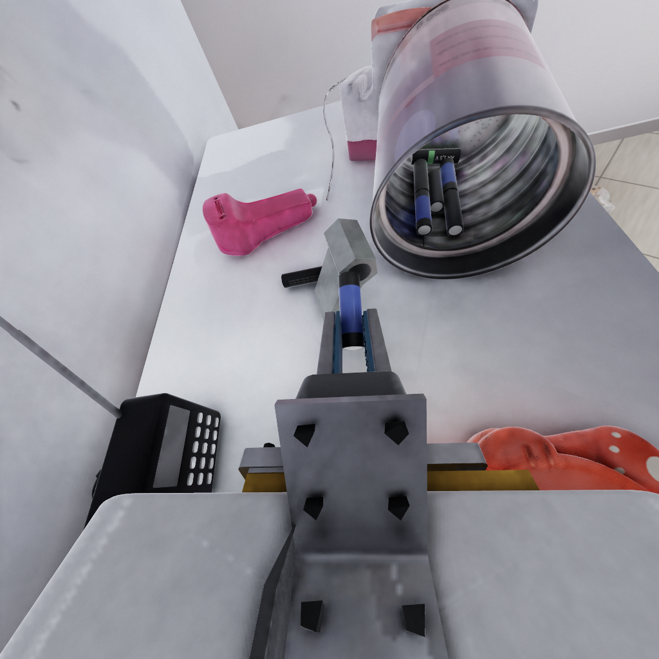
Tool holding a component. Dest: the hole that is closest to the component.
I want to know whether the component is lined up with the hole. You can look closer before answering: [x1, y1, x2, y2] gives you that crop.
[310, 230, 450, 370]
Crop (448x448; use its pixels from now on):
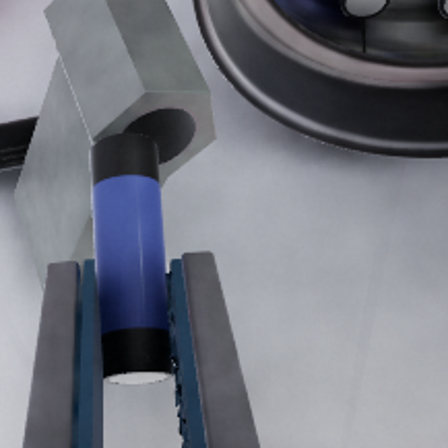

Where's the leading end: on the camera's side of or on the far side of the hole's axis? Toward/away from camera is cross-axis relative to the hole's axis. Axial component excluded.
Camera's side

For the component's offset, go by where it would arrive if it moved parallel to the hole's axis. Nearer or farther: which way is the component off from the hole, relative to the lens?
Nearer

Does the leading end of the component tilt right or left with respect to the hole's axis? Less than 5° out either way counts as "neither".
Right

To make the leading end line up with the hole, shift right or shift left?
Right

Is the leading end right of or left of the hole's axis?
Left

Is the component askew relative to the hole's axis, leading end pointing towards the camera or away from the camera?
Towards

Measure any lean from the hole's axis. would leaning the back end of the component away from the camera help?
no

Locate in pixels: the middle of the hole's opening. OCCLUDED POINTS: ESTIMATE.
[156, 138]

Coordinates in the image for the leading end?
[122, 142]

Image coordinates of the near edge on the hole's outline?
[146, 113]

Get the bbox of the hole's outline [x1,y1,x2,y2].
[116, 107, 195, 167]

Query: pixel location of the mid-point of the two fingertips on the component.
[132, 299]

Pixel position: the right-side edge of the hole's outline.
[195, 121]

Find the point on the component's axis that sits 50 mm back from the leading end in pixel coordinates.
[137, 376]

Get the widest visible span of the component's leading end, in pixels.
65 px

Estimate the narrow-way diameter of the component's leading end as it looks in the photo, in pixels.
29 px

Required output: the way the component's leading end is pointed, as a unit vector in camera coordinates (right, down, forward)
[-0.04, -0.96, 0.26]

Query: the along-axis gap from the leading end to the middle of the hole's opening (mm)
1.5 mm

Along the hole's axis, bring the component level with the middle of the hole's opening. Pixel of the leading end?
[120, 136]

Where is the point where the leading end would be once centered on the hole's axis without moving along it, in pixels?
[158, 143]
